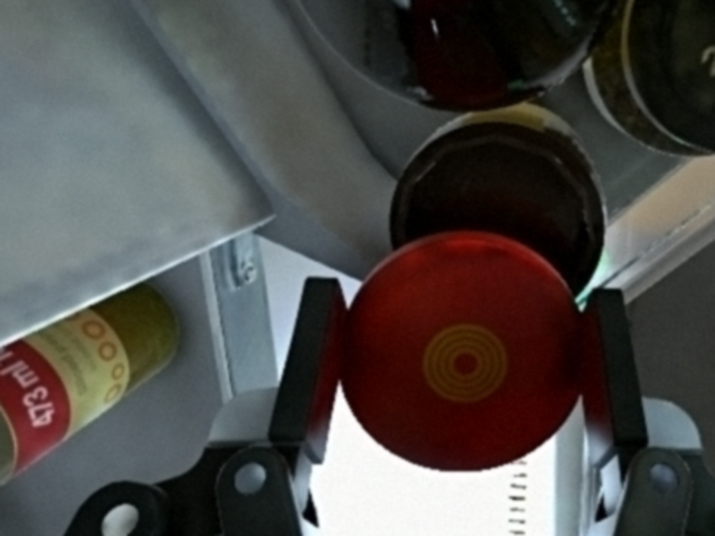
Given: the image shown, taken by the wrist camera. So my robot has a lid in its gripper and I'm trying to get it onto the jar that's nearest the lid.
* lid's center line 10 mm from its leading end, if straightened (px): (458,364)
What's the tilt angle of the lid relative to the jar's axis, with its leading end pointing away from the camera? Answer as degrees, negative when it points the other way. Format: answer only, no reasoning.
7
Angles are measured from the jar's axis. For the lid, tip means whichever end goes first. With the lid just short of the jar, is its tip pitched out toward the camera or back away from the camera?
Back away from the camera
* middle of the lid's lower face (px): (465,346)
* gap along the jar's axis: 13.7 mm
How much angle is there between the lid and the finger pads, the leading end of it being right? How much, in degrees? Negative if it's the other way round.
0
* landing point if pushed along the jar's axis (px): (472,324)
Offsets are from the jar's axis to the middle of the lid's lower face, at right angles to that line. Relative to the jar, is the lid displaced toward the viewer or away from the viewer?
Away from the viewer
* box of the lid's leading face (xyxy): [344, 230, 580, 451]
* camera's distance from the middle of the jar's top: 14.5 cm
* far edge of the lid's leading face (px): (429,447)
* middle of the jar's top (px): (492,239)
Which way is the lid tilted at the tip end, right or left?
Left
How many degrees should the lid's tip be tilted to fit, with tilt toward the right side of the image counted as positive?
8°
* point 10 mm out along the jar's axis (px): (488,249)
